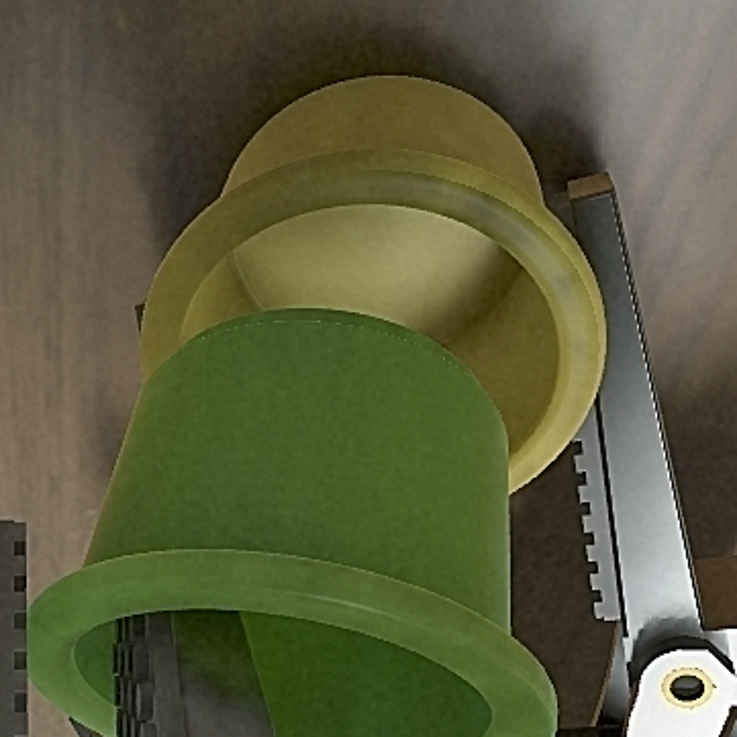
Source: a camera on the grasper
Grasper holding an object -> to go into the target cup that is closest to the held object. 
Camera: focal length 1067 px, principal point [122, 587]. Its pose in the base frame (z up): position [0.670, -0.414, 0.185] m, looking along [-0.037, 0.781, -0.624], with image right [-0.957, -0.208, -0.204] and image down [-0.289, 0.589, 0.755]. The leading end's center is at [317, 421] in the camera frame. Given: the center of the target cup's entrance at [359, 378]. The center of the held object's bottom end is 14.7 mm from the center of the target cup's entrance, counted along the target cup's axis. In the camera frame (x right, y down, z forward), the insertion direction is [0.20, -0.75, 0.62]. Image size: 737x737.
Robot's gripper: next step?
Swing the object's back end 13° toward the camera, pivoting on its leading end. Move the object 4.1 mm right and 5.3 mm away from the camera. Then slide it straight in.

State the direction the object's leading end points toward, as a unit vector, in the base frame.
[0.04, -0.22, -0.97]

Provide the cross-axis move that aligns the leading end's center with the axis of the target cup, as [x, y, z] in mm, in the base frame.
[-5.4, 4.0, 0.0]

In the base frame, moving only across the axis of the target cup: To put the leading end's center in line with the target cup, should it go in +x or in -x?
-x

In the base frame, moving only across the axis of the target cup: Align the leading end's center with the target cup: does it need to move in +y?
Yes
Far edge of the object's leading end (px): [310, 509]
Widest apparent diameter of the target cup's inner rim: 385 px
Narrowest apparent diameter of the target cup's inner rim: 301 px
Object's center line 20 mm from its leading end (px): [292, 581]
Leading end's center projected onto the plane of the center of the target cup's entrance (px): [329, 339]
